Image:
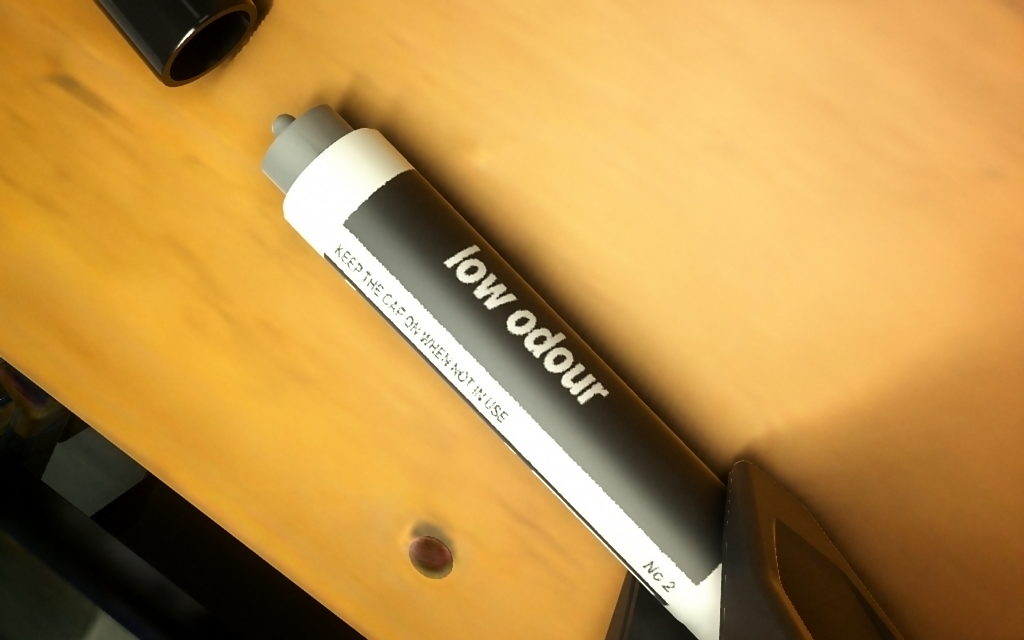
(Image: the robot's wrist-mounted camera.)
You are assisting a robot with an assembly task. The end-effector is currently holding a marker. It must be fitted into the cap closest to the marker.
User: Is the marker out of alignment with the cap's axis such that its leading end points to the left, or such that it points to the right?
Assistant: left
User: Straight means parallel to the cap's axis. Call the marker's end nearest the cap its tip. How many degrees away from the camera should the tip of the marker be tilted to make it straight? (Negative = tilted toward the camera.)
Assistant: -5°
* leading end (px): [276, 117]
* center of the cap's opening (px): [210, 45]
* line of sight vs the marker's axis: 70 deg
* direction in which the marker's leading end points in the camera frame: [-0.70, -0.71, 0.08]
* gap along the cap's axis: 13.3 mm
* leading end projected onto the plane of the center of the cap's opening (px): [214, 47]
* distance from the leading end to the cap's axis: 1.7 mm
